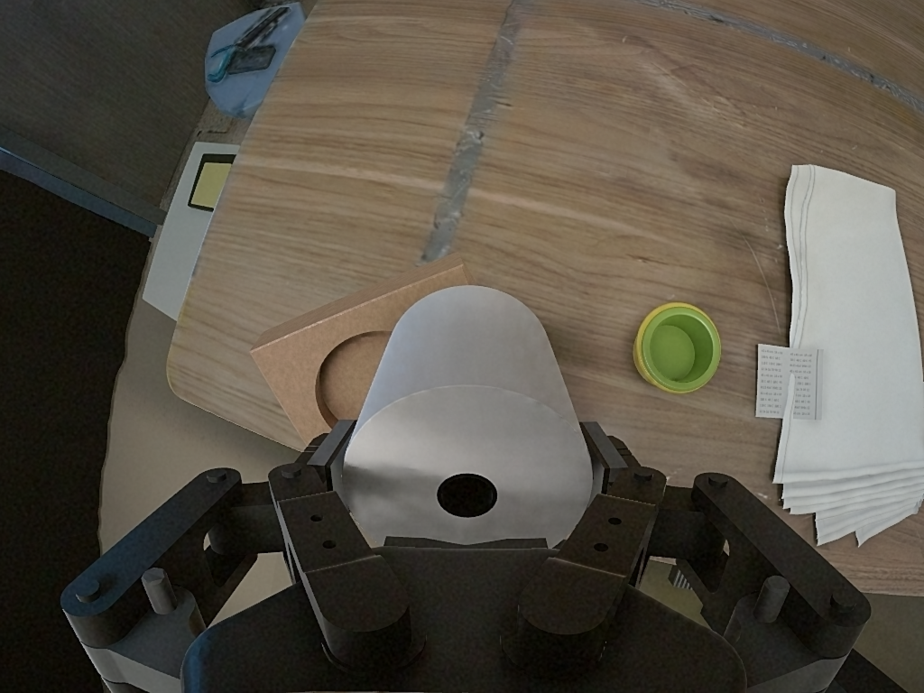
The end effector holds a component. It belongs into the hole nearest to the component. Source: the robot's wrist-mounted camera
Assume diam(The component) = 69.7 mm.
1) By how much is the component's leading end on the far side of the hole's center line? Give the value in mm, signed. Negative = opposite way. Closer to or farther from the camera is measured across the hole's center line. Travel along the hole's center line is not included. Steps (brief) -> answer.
Leading end at x=469, y=364, hole at x=384, y=395
Gap along the axis ≈ 28.2 mm
Pushed straight in, it lands at x=462, y=338
Its miss has a component of 54.1 px towards the camera
Scale that way ≈ 1.84 px/mm
Offset = 54.1 / 1.84 = 29.4 mm
Answer: -29.4
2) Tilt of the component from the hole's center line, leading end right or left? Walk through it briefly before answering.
Leading end at x=469, y=364
50 mm back along its center line: x=468, y=432
If it were straight, that would be at x=486, y=432
The difference has a component of 17.8 px left
At about 3.04 px/mm, that's 17.8 / 3.04 = 5.9 mm
Its back end leans asin(5.9 / 50) = 7° that way, so its leading end points right
Answer: right
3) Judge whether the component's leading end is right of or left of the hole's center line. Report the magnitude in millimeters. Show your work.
Leading end at x=469, y=364, hole at x=384, y=395
Gap along the axis ≈ 28.2 mm
Pushed straight in, it lands at x=462, y=338
Its miss has a component of 81.0 px right
Scale that way ≈ 2.05 px/mm
Offset = 81.0 / 2.05 = 39.5 mm
Answer: right, 39.5 mm
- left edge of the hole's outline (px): x=315, y=398
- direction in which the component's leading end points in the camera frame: [0.02, -0.41, 0.91]
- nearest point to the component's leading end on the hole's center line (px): x=381, y=427
